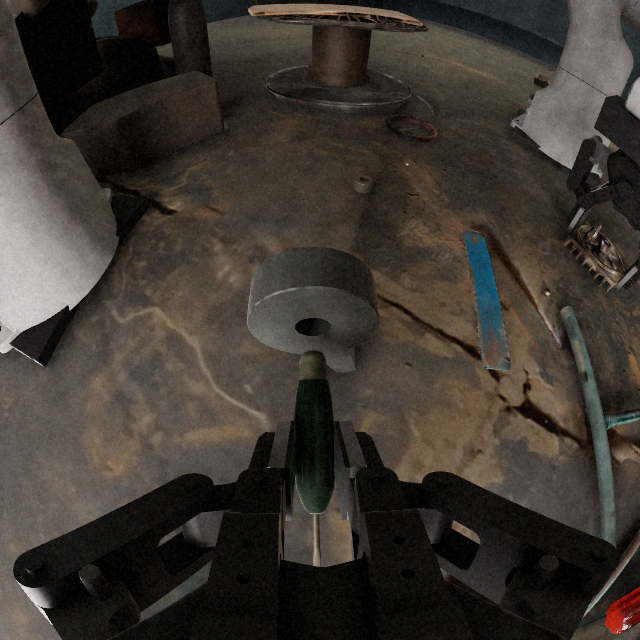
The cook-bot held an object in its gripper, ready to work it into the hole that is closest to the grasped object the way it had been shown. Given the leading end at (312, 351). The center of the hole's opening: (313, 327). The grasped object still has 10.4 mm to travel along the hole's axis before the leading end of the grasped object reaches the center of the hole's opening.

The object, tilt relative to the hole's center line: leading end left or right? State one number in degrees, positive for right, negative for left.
-0.3
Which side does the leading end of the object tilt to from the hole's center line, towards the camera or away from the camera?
Towards
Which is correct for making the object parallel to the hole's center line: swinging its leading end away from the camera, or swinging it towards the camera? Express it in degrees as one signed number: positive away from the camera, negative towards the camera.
14.8
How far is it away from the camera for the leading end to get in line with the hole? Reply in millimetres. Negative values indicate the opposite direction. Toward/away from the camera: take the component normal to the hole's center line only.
-1.9
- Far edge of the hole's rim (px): (313, 336)
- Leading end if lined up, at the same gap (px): (313, 349)
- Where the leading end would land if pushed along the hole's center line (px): (312, 329)
